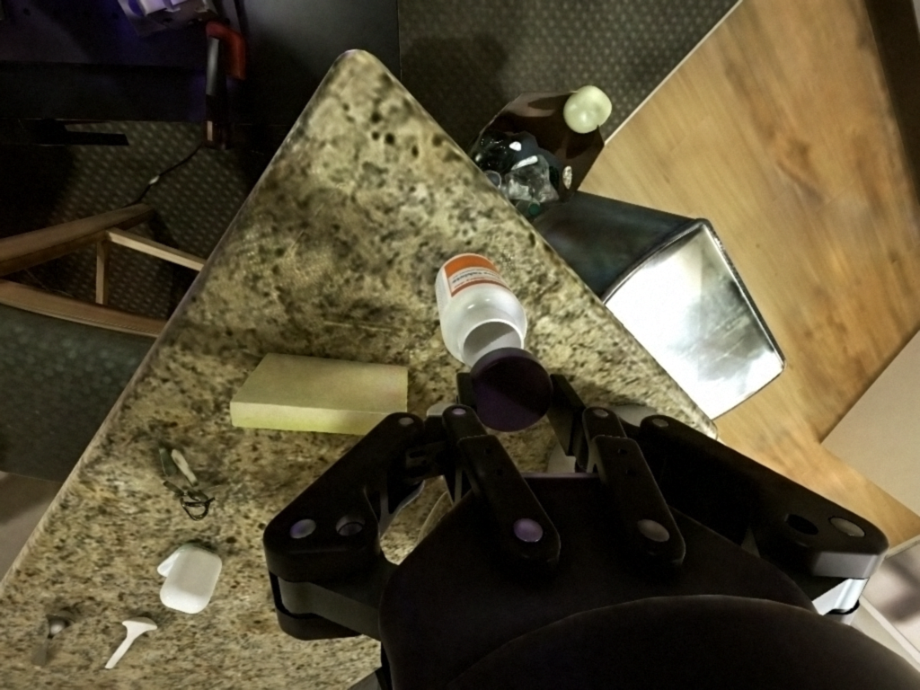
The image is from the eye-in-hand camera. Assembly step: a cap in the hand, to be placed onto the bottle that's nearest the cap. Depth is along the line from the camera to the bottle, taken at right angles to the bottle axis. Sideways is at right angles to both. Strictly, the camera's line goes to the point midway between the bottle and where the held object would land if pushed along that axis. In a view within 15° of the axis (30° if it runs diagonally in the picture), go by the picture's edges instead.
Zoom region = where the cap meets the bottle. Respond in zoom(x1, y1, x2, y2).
zoom(430, 260, 610, 440)
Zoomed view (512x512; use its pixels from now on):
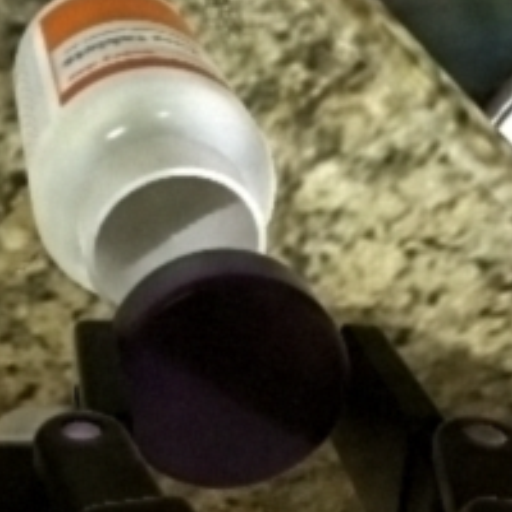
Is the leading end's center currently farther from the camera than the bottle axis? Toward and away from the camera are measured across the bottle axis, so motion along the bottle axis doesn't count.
Yes
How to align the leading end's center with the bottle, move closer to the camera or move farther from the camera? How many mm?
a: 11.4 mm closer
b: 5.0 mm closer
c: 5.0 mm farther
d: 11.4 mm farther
a
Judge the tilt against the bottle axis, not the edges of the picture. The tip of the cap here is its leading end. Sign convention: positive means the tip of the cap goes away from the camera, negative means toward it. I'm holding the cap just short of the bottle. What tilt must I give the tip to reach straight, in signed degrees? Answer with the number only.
-10
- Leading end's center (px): [217, 352]
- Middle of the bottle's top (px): [176, 250]
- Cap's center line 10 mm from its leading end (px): [227, 379]
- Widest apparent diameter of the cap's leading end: 227 px
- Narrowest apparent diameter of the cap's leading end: 201 px
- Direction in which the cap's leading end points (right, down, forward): [-0.05, -0.33, 0.94]
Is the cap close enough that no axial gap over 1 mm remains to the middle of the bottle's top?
No
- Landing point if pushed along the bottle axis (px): [195, 298]
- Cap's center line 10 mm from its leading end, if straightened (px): [230, 387]
